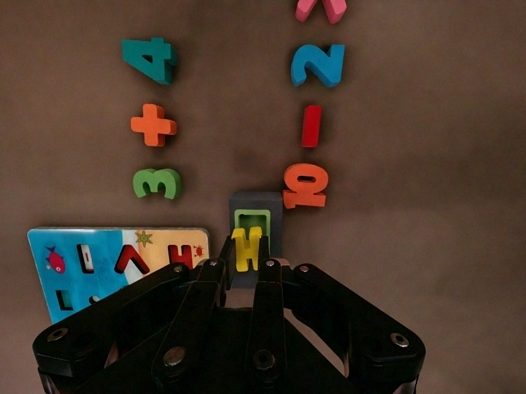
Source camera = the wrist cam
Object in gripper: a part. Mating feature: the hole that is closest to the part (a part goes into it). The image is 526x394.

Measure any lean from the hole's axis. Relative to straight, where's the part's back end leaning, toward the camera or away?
It's leaning away from the camera.

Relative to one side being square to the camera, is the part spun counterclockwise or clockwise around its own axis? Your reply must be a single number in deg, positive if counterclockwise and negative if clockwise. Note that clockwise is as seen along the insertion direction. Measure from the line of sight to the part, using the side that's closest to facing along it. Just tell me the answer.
14.8

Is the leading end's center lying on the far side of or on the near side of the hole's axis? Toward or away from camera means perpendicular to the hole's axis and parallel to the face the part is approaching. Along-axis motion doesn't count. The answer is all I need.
Far side

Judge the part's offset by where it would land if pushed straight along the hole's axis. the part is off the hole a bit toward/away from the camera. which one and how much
away, 8.5 mm

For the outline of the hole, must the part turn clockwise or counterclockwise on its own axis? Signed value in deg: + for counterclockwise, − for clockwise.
-6.4

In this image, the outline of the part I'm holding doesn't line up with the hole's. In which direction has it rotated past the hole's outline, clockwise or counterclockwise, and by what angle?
Counterclockwise, 6.4°.

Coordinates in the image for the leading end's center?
(249, 244)

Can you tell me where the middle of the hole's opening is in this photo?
(252, 233)

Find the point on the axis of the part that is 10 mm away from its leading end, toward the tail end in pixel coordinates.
(248, 251)

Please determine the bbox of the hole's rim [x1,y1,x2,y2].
[238, 214, 266, 251]

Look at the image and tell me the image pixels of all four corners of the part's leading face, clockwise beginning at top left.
(233, 228), (261, 226), (265, 259), (239, 261)

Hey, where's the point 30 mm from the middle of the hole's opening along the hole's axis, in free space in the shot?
(249, 251)

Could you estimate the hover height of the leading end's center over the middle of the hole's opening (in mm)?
3.6 mm

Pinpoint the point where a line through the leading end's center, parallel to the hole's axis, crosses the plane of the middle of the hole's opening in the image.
(250, 242)

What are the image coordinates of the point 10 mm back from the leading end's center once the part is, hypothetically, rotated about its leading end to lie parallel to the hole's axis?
(248, 250)
